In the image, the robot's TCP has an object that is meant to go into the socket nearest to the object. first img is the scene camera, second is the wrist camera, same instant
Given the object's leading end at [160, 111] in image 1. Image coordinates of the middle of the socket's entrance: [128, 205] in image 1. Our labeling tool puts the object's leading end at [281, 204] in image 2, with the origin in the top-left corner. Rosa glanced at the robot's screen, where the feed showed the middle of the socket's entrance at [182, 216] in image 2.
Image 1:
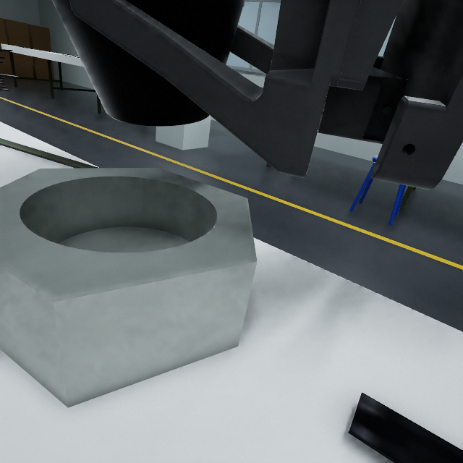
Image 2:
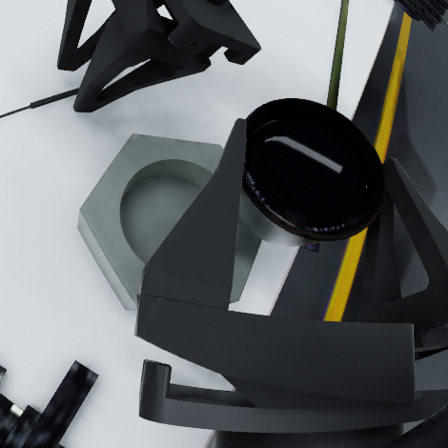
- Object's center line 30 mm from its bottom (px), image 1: [153, 26]
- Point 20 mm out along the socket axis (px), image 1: [128, 147]
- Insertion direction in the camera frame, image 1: [-0.15, 0.88, 0.44]
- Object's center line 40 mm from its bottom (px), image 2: [316, 161]
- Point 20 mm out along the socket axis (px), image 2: [194, 203]
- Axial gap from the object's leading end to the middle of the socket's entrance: 27 mm
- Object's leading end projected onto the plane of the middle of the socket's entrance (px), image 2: [255, 221]
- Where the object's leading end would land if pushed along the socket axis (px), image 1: [158, 173]

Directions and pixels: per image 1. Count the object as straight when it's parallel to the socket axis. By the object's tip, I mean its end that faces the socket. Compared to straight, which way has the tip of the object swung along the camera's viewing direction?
Away from the camera

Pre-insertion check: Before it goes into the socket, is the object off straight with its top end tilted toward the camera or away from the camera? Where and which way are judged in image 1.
Its top end is tilted 7° toward the camera.

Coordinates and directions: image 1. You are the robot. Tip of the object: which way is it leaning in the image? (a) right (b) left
a

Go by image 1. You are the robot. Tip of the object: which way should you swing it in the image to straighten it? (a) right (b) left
b

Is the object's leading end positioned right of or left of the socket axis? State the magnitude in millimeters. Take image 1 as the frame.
Right, 11 mm

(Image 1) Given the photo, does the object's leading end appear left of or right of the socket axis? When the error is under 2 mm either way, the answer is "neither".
Right

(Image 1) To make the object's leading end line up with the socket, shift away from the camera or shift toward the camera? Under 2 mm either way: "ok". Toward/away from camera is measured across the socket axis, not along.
Toward

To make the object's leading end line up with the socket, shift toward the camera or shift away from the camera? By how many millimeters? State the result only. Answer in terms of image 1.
Toward, 39 mm

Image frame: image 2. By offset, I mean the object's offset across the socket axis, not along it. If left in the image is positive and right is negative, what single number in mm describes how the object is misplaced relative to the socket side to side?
-40 mm

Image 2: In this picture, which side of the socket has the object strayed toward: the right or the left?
It has strayed toward the right.
